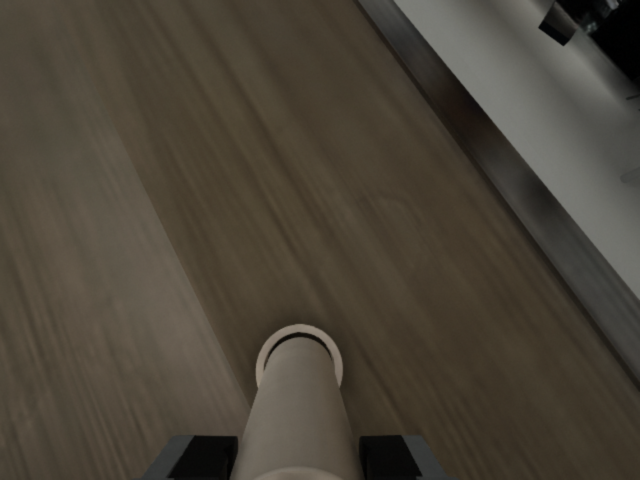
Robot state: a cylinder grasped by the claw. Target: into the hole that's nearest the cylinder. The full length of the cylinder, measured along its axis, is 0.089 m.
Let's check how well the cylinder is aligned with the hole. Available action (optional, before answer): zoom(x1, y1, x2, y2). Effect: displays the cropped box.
zoom(220, 270, 430, 480)
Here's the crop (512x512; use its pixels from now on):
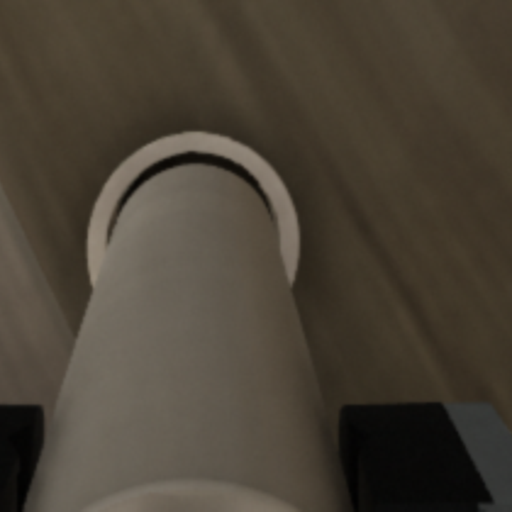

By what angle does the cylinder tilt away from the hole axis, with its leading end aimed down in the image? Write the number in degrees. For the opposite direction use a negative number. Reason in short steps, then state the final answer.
Leading end at (193, 245)
50 mm back along its center line: (188, 400)
If it were straight, that would be at (193, 302)
The difference has a component of 101.5 px down in the image
At about 9.36 px/mm, that's 101.5 / 9.36 = 10.8 mm
Its back end leans asin(10.8 / 50) = 12° that way, so its leading end points up in the image
So: -12

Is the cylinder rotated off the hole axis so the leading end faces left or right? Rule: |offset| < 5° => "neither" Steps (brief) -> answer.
Leading end at (193, 245)
50 mm back along its center line: (188, 400)
If it were straight, that would be at (193, 302)
The difference has a component of 3.5 px left
At about 8.5 px/mm, that's 3.5 / 8.5 = 0.4 mm
Its back end leans asin(0.4 / 50) = 0° that way
So: neither
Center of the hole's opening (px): (193, 242)
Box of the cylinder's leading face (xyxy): [111, 163, 274, 328]
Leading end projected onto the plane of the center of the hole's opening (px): (193, 240)
